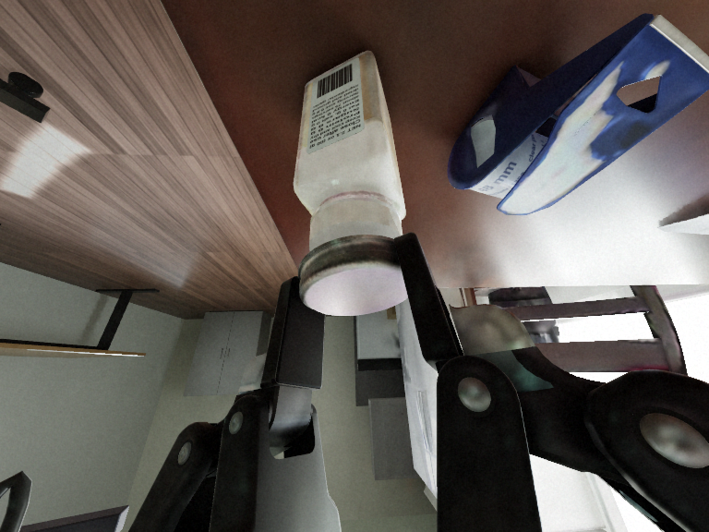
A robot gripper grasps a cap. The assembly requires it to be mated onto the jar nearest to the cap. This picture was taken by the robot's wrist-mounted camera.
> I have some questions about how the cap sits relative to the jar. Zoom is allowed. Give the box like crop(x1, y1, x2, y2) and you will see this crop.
crop(290, 160, 480, 350)
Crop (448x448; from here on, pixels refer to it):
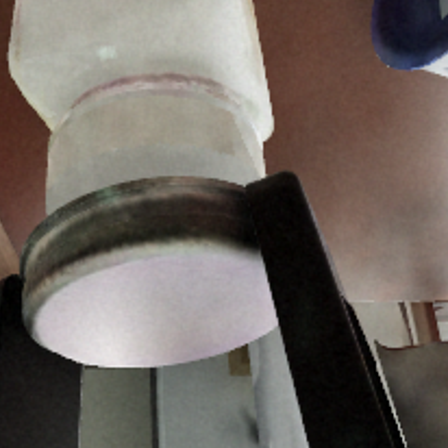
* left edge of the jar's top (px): (46, 215)
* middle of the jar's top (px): (156, 211)
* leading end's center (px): (156, 262)
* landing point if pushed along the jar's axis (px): (154, 210)
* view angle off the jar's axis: 60°
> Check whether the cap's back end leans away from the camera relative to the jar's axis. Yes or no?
no
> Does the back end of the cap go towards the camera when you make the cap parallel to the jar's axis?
no
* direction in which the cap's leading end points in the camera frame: [-0.10, -0.84, 0.53]
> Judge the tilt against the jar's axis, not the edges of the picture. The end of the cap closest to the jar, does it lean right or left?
It leans left.
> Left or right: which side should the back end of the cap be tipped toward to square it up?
Left
